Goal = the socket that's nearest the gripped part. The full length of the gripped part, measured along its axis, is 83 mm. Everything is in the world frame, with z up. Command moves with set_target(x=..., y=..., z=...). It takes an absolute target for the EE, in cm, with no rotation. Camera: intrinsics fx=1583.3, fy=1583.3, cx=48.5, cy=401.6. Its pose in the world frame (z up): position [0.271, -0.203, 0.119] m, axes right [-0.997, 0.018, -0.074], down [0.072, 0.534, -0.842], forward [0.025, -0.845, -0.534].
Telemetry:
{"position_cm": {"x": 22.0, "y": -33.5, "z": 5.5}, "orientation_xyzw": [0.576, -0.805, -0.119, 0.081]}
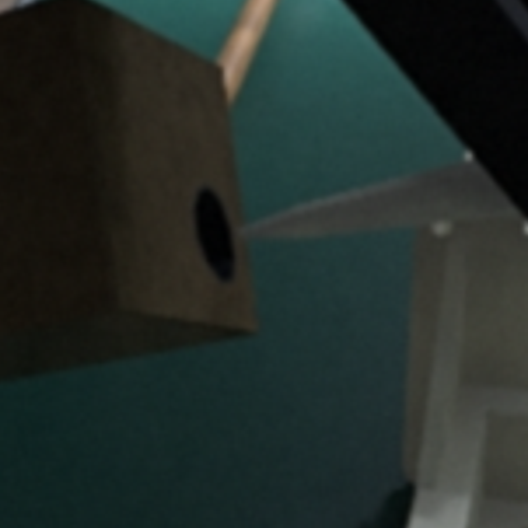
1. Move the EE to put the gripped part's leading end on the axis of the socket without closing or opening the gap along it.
set_target(x=22.1, y=-33.4, z=5.6)
